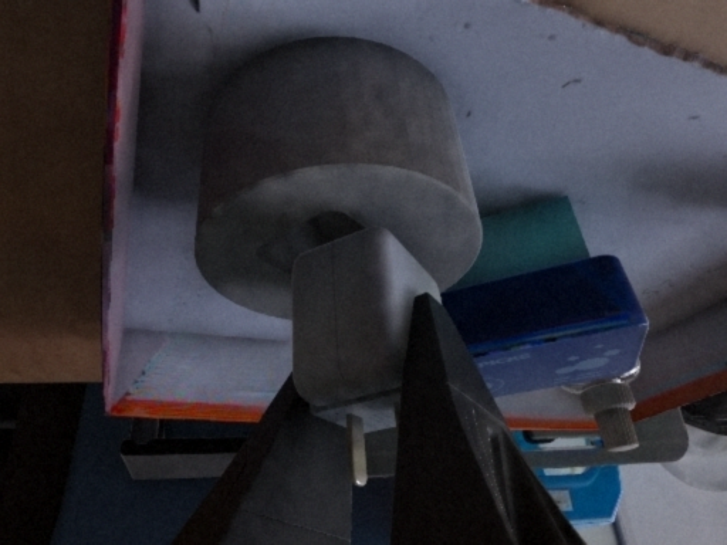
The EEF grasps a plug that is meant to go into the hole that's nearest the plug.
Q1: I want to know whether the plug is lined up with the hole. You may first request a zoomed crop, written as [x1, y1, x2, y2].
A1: [180, 100, 590, 510]
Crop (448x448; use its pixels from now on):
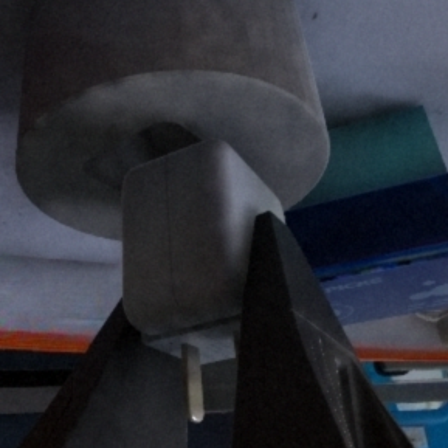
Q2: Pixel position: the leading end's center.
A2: (205, 180)
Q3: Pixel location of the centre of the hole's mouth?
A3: (176, 177)
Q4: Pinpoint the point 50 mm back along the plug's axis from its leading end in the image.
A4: (224, 376)
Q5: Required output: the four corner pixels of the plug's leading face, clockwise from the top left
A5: (125, 165), (218, 129), (276, 193), (195, 220)
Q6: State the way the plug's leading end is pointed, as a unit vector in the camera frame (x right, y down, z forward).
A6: [-0.08, -0.85, 0.51]
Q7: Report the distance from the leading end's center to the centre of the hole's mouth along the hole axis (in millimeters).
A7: 3.4 mm
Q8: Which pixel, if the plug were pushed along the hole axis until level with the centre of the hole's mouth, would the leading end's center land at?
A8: (204, 169)
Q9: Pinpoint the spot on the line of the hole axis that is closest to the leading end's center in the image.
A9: (176, 188)
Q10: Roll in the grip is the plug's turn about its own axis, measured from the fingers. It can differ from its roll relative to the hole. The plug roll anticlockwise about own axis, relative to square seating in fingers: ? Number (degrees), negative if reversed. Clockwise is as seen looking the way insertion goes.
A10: -8
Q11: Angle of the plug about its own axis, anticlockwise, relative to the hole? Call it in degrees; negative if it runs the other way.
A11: -8
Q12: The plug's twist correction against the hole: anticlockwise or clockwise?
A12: The twist correction is anticlockwise.
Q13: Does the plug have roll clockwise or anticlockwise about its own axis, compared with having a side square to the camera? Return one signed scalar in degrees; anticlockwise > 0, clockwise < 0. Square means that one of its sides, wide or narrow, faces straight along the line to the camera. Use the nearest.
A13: 25
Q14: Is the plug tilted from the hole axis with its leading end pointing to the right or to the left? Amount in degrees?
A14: Right, 1 deg
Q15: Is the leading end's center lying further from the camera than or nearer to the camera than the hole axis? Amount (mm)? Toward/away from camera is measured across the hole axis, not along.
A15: Nearer, 2.8 mm
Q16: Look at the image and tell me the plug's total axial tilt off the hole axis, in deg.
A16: 1 deg
